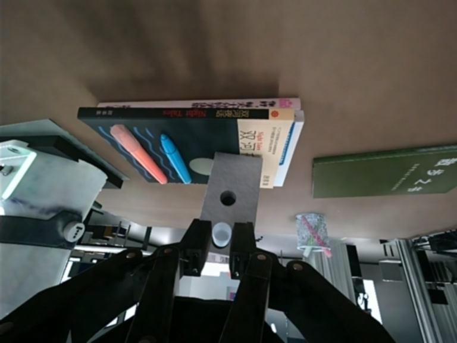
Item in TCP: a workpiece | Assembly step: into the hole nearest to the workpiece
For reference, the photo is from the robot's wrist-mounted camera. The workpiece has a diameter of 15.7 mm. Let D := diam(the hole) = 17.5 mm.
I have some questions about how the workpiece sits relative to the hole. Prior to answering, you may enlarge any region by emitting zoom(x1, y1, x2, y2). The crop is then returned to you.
zoom(170, 190, 270, 290)
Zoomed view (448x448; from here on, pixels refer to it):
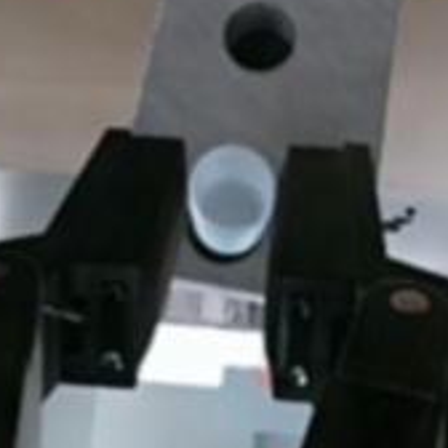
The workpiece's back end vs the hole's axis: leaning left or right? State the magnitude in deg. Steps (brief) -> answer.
Leading end at (230, 214)
30 mm back along its center line: (232, 189)
If it were straight, that would be at (220, 188)
The difference has a component of 11.9 px right
At about 5.54 px/mm, that's 11.9 / 5.54 = 2.1 mm
Its back end leans asin(2.1 / 30) = 4° that way, so its leading end points left
So: 4° right
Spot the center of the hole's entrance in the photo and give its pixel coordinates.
(224, 221)
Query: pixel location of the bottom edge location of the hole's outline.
(223, 263)
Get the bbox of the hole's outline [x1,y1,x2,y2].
[184, 180, 264, 263]
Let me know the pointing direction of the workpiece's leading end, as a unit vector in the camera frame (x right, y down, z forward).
[-0.04, 0.44, 0.89]
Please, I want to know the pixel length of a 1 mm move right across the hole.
4.6
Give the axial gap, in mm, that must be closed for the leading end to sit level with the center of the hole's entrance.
Unclear when looking along the axis: roughly 0 to 17 mm. A side view would settle it.
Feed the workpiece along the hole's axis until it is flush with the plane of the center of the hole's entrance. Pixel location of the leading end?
(232, 221)
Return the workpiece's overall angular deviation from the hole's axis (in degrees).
4
